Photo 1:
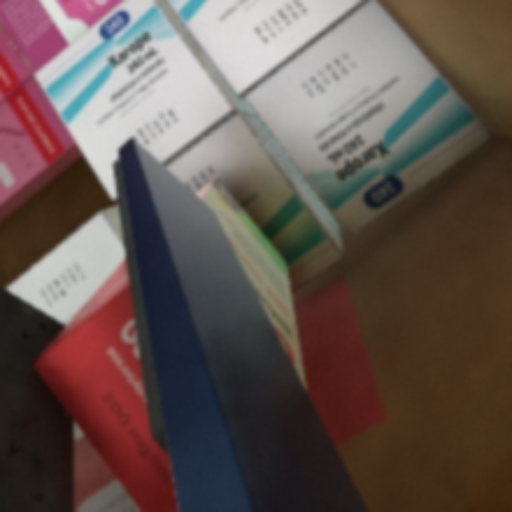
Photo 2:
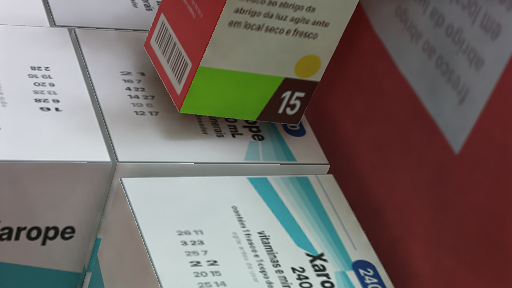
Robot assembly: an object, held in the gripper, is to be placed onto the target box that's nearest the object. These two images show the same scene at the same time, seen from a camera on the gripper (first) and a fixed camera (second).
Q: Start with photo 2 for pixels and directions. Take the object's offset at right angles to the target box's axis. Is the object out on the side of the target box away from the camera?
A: No

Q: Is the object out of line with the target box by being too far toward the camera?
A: Yes

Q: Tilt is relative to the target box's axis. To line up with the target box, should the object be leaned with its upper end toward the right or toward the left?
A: Its upper end should be leaned toward the left.

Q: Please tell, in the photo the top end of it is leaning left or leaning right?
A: right
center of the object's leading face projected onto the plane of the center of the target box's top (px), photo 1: (219,243)
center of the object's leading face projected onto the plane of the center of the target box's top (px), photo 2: (214,104)
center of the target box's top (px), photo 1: (223,229)
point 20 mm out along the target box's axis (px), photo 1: (211,240)

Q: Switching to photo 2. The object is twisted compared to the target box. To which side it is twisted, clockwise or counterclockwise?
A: Counterclockwise

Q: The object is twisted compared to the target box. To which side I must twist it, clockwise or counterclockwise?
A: Clockwise
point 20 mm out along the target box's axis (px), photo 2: (216,39)

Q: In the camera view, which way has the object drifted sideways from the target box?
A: To the right

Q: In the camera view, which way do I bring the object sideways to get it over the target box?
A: To the left
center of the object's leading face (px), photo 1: (215,247)
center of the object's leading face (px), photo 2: (220,86)
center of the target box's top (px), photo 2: (199,94)
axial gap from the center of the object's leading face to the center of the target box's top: 7 mm

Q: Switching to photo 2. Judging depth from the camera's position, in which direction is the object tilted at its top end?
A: Away from the camera's position
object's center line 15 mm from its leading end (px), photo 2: (238,43)

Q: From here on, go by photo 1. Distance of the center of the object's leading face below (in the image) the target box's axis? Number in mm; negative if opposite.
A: 5
